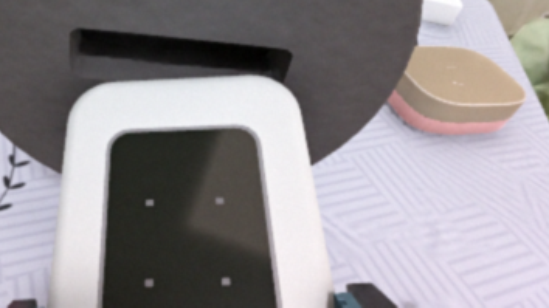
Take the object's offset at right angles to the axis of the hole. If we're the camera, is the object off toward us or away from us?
away from us
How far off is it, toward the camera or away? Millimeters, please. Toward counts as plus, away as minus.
-5.7 mm
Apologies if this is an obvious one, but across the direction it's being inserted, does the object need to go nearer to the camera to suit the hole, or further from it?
nearer
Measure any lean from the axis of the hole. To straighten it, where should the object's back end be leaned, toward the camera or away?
It should be leaned toward the camera.
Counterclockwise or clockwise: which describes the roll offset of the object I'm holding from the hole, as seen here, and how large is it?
Counterclockwise, 11°.
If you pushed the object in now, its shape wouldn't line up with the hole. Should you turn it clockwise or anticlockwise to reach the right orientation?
Turn it clockwise.
